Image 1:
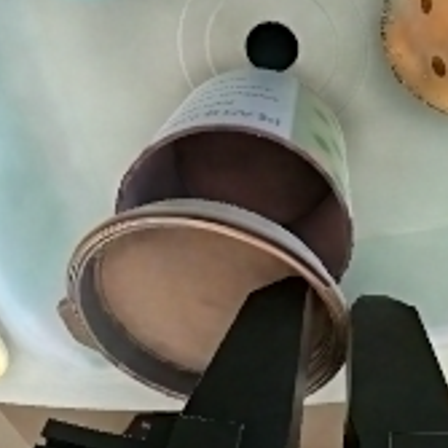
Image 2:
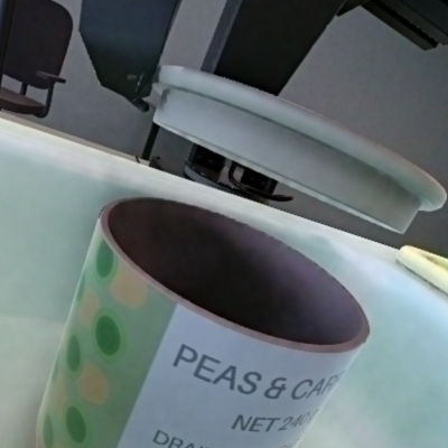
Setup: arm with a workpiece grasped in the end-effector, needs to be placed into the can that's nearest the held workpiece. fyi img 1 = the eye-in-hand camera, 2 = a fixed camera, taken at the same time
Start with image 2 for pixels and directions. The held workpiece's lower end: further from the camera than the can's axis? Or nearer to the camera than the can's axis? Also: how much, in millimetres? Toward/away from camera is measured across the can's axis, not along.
Further, 6 mm
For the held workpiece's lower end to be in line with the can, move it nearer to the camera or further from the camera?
Nearer
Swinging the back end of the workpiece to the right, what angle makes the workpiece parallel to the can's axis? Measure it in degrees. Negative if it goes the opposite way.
0
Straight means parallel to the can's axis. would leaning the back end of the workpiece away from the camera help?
no
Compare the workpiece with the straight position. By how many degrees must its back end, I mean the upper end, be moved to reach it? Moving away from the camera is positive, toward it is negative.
-6°
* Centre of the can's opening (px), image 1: (229, 239)
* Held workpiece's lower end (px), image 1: (210, 302)
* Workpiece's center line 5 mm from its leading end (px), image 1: (205, 318)
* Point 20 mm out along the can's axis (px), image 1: (214, 288)
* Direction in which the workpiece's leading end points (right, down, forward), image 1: [0.16, -0.55, 0.82]
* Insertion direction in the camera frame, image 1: [0.12, -0.47, 0.88]
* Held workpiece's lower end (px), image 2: (274, 177)
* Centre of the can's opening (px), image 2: (238, 255)
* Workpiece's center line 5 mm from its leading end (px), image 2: (283, 156)
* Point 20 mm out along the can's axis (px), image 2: (276, 173)
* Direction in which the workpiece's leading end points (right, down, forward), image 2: [-0.40, 0.89, 0.22]
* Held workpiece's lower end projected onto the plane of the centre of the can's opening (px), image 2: (241, 248)
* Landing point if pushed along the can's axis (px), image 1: (224, 256)
